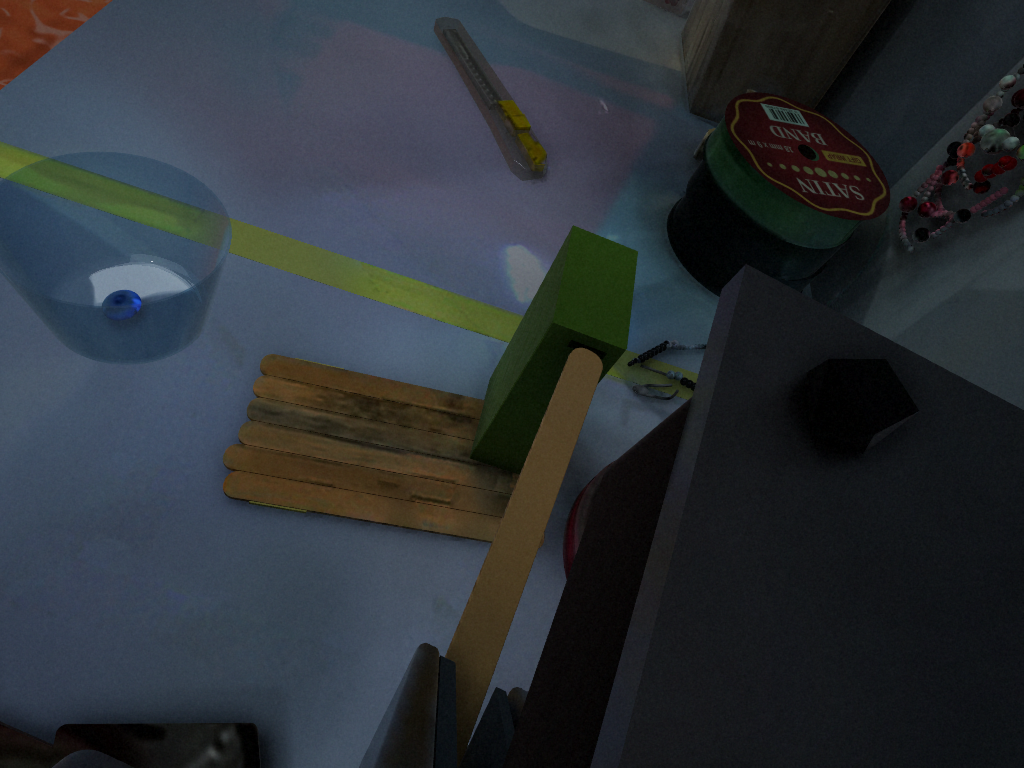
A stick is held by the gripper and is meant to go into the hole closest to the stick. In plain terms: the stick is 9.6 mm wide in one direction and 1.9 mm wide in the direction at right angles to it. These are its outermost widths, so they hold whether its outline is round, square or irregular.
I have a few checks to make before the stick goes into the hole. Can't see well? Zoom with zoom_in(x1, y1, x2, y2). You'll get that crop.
zoom_in(470, 280, 660, 470)
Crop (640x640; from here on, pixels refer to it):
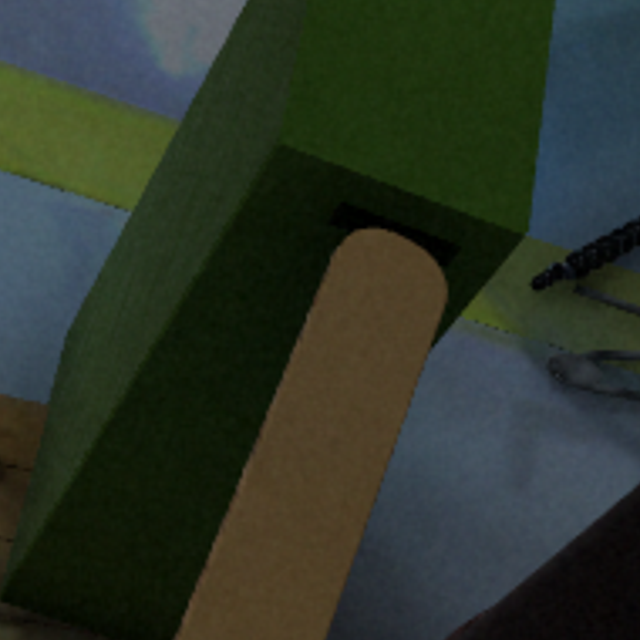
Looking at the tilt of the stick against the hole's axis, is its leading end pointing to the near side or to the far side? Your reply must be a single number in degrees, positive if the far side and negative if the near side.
2.7
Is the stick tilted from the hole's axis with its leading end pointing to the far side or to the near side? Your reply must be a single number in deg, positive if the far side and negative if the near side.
2.7
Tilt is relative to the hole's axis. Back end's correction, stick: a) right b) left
a
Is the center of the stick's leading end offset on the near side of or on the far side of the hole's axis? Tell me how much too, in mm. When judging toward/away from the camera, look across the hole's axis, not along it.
Near side, 4.1 mm
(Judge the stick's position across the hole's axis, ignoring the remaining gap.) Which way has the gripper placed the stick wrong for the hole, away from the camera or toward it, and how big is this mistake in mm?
Toward the camera, 4.1 mm.
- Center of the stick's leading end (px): (402, 244)
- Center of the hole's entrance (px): (394, 235)
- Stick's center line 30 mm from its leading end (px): (288, 539)
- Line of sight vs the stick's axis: 48.6°
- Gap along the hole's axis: 4.2 mm
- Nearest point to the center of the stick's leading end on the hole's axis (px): (388, 274)
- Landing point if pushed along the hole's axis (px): (409, 204)
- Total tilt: 9.4°
